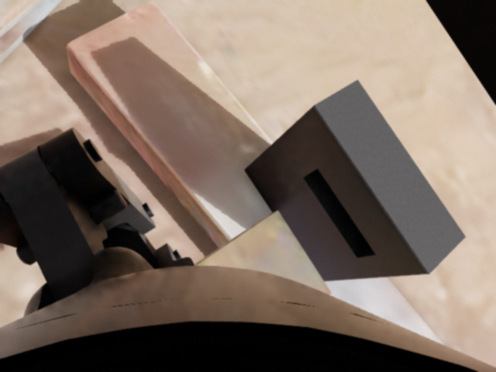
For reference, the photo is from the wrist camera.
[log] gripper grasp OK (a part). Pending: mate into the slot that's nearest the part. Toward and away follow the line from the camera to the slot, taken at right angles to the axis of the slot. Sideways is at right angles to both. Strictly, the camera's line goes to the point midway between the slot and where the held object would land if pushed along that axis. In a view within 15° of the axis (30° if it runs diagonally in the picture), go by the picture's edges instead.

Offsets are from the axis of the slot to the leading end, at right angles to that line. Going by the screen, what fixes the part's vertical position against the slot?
Bring it higher

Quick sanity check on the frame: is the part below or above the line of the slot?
Below

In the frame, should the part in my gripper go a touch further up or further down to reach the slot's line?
up

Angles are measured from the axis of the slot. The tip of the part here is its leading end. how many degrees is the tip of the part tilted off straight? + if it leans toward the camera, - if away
-5°

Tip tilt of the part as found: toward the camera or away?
As found, the tip is tilted 5° away from the camera.
